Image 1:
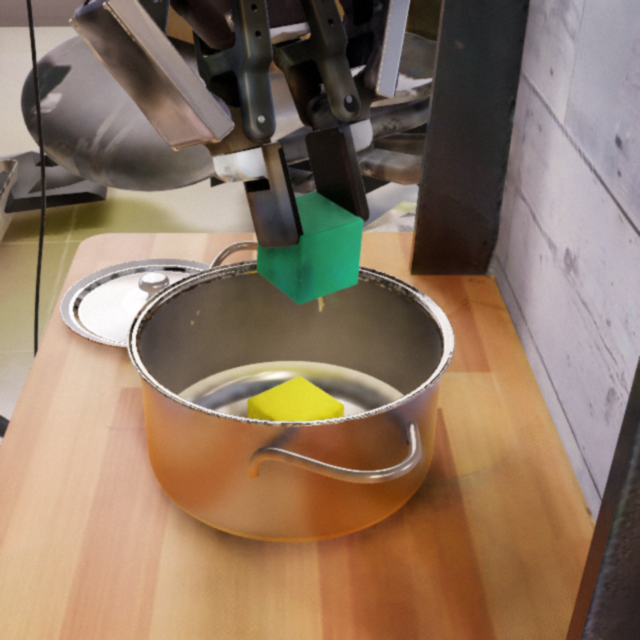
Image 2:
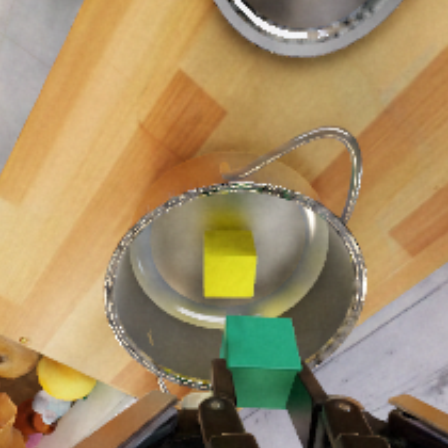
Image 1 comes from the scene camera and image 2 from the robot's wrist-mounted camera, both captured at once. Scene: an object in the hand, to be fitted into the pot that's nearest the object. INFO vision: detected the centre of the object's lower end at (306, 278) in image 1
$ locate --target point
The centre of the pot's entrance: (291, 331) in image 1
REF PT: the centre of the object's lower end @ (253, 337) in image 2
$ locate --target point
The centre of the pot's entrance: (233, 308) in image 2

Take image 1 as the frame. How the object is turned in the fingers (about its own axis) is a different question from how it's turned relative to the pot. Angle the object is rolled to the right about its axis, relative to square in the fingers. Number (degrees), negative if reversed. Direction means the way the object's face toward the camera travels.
-1.9
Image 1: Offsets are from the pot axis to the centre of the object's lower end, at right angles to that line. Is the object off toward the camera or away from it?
away
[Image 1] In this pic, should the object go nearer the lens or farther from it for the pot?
Nearer
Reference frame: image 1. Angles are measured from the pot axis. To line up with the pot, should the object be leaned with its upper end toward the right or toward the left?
Its upper end should be leaned toward the left.
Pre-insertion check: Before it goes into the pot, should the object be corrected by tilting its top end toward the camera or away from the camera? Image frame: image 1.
Its top end should be tilted 3.9° away from the camera.
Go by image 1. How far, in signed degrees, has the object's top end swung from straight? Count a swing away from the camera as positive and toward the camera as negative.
-3.9°
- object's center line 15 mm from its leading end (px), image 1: (308, 245)
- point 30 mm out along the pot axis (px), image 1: (291, 264)
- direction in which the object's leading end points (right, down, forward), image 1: [-0.06, 0.83, 0.55]
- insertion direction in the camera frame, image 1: [-0.02, 0.87, 0.50]
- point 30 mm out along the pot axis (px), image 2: (238, 350)
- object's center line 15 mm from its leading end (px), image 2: (256, 363)
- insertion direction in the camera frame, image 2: [-0.01, -0.65, 0.76]
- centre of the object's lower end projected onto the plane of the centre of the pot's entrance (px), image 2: (249, 308)
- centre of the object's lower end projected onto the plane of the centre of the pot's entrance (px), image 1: (306, 325)
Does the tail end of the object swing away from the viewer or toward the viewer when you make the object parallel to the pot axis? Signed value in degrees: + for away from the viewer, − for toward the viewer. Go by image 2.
-4.4
